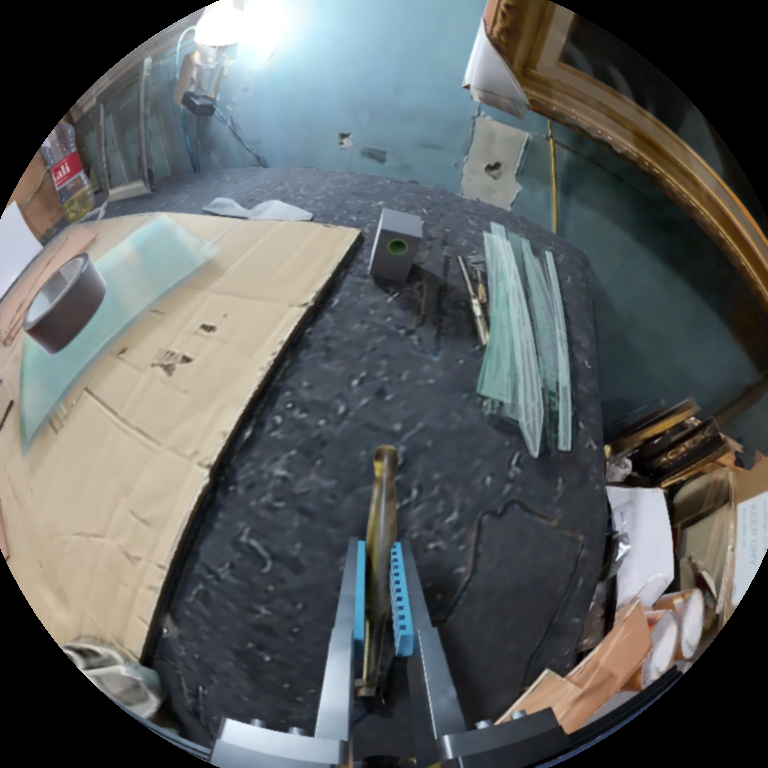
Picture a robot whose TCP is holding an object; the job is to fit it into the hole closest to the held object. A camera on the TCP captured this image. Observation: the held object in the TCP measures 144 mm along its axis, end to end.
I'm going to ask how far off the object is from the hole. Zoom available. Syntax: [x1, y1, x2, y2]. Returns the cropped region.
[160, 150, 610, 600]
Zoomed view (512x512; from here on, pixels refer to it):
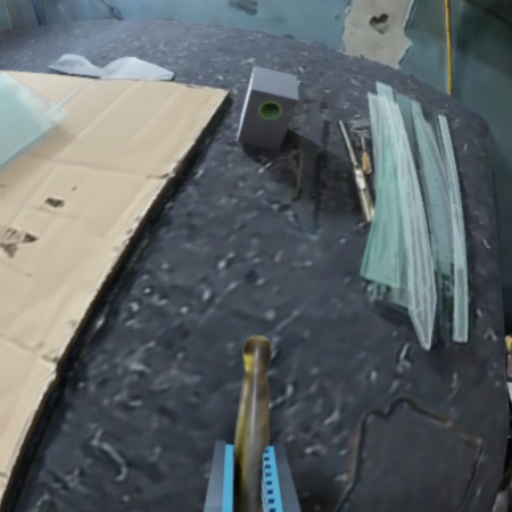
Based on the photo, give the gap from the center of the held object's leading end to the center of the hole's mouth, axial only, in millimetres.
145.5
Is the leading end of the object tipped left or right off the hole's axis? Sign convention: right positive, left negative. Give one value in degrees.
1
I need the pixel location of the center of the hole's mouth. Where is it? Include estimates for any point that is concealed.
[270, 110]
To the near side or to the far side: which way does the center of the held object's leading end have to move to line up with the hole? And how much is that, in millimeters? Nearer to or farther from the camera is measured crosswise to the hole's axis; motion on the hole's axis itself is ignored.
0.7 mm to the far side
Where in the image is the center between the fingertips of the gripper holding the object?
[248, 459]
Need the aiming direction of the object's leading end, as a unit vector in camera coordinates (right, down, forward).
[0.07, -0.95, 0.30]
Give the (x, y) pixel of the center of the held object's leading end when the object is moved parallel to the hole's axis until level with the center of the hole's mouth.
[269, 109]
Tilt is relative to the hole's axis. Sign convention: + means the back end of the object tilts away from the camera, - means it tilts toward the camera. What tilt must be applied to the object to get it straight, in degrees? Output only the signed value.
-12
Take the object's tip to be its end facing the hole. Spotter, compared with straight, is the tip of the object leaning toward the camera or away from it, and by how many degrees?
Toward the camera, 12°
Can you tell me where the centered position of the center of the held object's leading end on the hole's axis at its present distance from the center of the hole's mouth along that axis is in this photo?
[259, 336]
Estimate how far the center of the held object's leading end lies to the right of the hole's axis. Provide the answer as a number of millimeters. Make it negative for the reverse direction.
-0.4
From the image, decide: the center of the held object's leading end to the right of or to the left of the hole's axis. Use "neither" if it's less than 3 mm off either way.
neither
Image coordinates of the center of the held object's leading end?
[258, 335]
